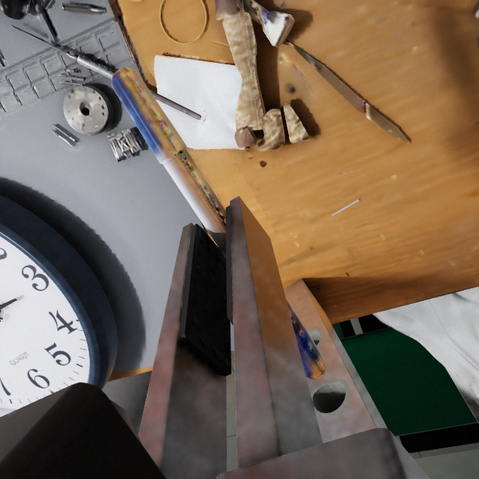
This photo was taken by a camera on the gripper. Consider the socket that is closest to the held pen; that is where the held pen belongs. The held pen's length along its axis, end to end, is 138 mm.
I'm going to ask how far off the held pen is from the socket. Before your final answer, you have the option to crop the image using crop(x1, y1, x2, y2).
crop(230, 299, 410, 479)
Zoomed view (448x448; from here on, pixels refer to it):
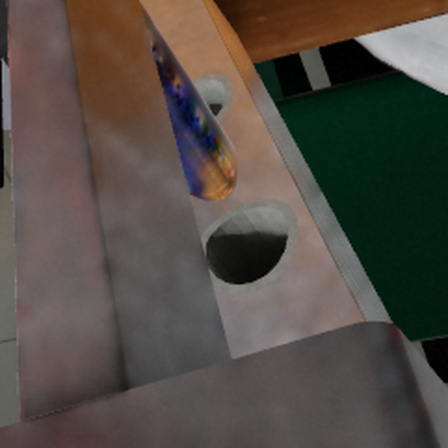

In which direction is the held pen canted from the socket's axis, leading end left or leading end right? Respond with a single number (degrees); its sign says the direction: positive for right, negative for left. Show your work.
Leading end at (216, 184)
10 mm back along its center line: (189, 143)
If it were straight, that would be at (187, 144)
The difference has a component of 3.0 px right
At about 5.88 px/mm, that's 3.0 / 5.88 = 0.5 mm
Its tail end leans asin(0.5 / 10) = 3° that way, so its leading end points left
Answer: -3

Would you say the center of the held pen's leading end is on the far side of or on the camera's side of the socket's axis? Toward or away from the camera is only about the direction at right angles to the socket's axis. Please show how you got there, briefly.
Leading end at (216, 184), socket at (245, 243)
Gap along the axis ≈ 24.3 mm
Pushed straight in, it lands at (284, 275)
Its miss has a component of 49.6 px towards the camera
Scale that way ≈ 4.18 px/mm
Offset = 49.6 / 4.18 = 11.9 mm
Answer: camera's side

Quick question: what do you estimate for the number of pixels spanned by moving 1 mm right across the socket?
5.2

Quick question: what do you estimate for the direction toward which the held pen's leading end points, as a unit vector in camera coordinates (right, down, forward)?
[0.52, 0.81, 0.28]

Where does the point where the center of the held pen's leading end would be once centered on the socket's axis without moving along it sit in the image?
(180, 157)
